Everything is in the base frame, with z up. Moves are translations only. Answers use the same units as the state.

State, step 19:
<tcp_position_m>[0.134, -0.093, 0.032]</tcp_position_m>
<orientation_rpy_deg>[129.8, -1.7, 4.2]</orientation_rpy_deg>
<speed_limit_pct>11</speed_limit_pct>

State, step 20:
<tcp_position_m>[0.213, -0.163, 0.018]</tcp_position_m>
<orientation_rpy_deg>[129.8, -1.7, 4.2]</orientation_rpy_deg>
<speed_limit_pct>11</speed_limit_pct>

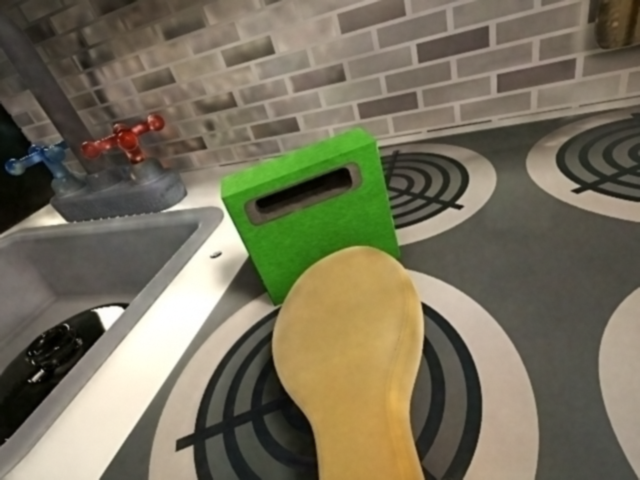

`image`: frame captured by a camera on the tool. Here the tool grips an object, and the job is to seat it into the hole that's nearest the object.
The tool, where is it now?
[0.213, -0.163, 0.018]
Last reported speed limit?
11%
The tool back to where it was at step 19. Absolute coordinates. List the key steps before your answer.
Now at [0.213, -0.163, 0.018]
Move by [-0.079, 0.070, 0.014]
x: 0.213 - 0.079 = 0.134
y: -0.163 + 0.070 = -0.093
z: 0.018 + 0.014 = 0.032
So: [0.134, -0.093, 0.032]
